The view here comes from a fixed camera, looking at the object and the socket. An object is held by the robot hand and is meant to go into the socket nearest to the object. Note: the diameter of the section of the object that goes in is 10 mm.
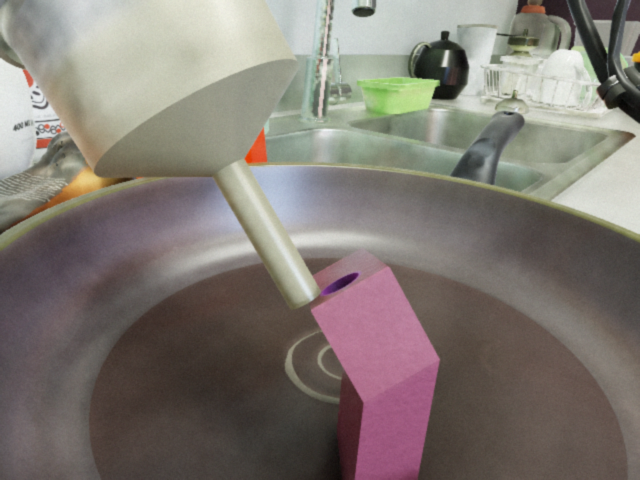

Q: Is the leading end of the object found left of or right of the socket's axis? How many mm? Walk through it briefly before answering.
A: Leading end at (305, 299), socket at (340, 283)
Gap along the axis ≈ 0.6 mm
Pushed straight in, it lands at (306, 301)
Its miss has a component of 38.4 px left
Scale that way ≈ 3.54 px/mm
Offset = 38.4 / 3.54 = 10.8 mm
=> left, 10.8 mm
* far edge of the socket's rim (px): (337, 279)
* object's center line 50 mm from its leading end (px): (214, 143)
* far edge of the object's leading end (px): (304, 296)
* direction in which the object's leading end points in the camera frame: [0.49, 0.86, 0.12]
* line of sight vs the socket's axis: 77 degrees
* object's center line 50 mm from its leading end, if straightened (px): (215, 142)
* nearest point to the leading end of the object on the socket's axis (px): (339, 281)
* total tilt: 1 degree
